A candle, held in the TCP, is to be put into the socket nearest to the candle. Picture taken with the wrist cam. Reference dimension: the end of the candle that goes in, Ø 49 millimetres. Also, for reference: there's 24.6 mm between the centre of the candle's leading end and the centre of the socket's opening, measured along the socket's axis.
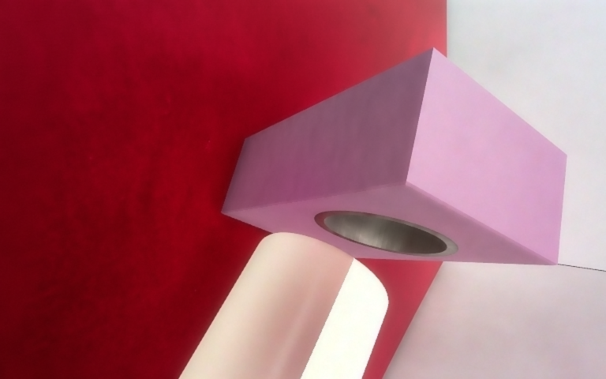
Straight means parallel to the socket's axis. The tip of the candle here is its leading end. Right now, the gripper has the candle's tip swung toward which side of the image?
Right
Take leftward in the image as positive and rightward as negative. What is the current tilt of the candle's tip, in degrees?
-10°
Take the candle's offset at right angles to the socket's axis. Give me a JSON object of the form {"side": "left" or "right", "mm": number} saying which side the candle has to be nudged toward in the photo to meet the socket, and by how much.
{"side": "right", "mm": 19}
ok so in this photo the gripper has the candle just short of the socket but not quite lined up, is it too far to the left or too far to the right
too far to the left
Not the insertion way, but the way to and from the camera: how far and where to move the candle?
28 mm farther from the camera
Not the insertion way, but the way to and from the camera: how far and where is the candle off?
28 mm too close to the camera
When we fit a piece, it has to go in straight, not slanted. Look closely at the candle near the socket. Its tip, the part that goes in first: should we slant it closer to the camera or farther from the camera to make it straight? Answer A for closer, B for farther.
A
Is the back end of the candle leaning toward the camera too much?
Yes
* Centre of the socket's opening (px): (383, 235)
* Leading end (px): (322, 273)
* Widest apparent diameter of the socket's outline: 126 px
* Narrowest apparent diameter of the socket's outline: 29 px
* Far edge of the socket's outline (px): (377, 247)
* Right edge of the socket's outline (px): (446, 250)
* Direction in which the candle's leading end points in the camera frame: [0.43, -0.74, 0.51]
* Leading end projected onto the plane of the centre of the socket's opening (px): (339, 207)
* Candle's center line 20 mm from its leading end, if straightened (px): (308, 332)
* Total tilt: 19°
